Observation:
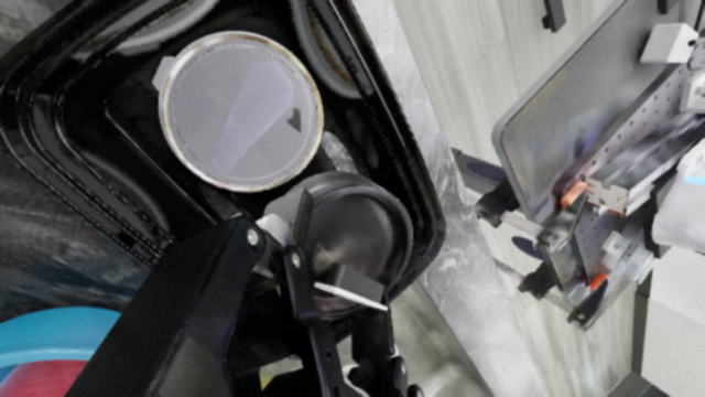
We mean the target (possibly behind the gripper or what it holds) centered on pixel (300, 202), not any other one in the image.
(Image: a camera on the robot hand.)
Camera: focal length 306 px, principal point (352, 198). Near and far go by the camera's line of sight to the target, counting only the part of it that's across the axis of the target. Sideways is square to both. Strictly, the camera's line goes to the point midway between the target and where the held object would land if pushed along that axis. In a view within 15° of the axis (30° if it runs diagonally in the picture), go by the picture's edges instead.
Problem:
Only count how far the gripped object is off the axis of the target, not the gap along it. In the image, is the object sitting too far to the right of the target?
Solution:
Yes
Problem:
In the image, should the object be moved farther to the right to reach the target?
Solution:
No
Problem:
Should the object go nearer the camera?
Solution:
Yes
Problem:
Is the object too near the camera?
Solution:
No
